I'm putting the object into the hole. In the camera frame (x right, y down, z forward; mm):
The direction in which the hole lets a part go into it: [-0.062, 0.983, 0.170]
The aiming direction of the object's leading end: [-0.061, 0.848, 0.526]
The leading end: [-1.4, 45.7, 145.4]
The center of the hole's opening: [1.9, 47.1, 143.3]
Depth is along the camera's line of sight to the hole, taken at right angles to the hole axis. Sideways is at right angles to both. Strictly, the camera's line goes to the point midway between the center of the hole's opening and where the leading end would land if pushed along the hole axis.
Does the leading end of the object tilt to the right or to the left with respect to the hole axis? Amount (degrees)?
left, 1°
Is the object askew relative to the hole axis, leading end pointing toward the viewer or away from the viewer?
away
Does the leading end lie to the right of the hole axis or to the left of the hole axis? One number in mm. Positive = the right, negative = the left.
-3
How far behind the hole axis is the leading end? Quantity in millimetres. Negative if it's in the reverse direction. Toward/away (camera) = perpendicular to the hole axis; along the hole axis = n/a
2
